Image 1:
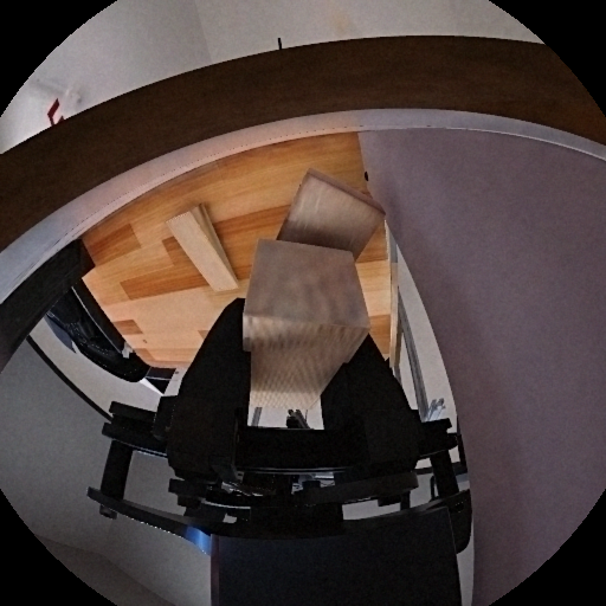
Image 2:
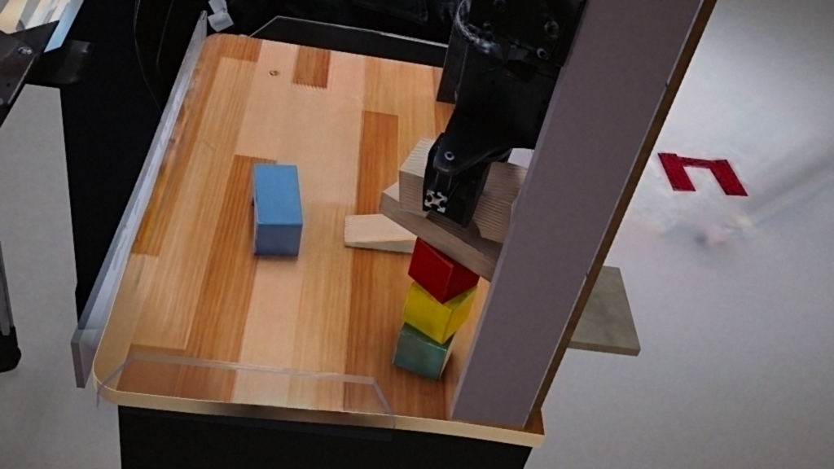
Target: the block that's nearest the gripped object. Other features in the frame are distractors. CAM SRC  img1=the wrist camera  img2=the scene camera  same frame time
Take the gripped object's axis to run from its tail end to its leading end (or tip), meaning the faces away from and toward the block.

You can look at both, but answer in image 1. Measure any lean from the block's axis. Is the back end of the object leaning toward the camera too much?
No
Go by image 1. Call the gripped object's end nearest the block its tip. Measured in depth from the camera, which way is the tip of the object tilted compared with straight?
Toward the camera
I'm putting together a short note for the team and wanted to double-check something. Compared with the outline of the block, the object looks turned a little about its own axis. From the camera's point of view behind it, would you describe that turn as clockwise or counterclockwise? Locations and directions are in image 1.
Counterclockwise
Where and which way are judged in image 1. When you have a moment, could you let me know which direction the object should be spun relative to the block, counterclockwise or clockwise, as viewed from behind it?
Clockwise
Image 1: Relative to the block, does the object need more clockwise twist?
Yes.
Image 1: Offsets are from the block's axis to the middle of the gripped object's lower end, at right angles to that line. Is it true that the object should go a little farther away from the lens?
No
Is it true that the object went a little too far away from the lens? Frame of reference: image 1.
Yes
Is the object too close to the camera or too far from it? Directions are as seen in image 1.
Too far
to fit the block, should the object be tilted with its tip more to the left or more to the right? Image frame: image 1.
right
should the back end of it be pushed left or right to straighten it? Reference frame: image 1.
left
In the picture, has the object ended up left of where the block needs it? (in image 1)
No
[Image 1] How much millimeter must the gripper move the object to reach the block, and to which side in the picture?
0.9 mm to the left
